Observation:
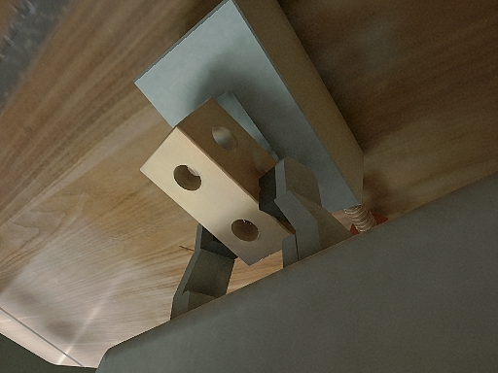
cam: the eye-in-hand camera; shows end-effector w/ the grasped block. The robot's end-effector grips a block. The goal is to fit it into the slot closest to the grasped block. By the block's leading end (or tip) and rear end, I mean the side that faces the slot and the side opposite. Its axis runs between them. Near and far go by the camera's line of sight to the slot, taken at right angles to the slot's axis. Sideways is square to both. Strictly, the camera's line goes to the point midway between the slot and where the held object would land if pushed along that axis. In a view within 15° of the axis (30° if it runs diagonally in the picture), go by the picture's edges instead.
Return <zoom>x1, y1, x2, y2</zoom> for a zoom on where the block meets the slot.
<zoom>160, 10, 410, 260</zoom>
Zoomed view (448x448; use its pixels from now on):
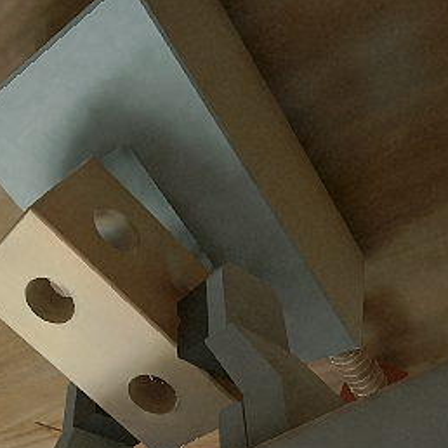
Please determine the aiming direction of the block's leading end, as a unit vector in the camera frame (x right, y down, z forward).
[0.31, -0.56, 0.77]
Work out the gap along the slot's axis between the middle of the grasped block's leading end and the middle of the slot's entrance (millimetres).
8.2 mm
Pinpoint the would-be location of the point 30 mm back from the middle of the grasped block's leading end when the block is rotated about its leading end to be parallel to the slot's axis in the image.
[105, 359]
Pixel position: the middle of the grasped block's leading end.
[147, 278]
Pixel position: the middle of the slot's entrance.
[153, 265]
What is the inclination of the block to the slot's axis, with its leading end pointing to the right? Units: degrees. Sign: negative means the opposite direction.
3
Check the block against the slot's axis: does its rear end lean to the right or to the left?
Left
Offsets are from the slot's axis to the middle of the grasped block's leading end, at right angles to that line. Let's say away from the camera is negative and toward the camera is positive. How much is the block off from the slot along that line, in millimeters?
+2.2 mm
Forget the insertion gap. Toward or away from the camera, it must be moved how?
Away from the camera
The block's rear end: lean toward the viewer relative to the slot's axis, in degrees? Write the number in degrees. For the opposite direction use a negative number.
4
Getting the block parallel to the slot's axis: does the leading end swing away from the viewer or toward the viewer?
Toward
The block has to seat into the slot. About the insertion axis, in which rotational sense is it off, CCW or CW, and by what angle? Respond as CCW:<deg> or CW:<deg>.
CCW:13
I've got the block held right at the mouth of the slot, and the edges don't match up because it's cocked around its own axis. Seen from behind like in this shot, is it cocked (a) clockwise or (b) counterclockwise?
b
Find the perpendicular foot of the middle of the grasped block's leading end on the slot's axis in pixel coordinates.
[143, 283]
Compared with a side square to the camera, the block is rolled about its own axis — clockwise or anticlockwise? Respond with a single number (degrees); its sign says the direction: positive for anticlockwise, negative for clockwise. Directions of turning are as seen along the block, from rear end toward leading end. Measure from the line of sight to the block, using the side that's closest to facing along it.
-14
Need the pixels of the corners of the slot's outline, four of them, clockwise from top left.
[41, 197], [125, 143], [259, 330], [174, 358]
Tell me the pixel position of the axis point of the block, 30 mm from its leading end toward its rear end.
[102, 349]
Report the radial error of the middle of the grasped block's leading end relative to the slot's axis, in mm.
2.2 mm
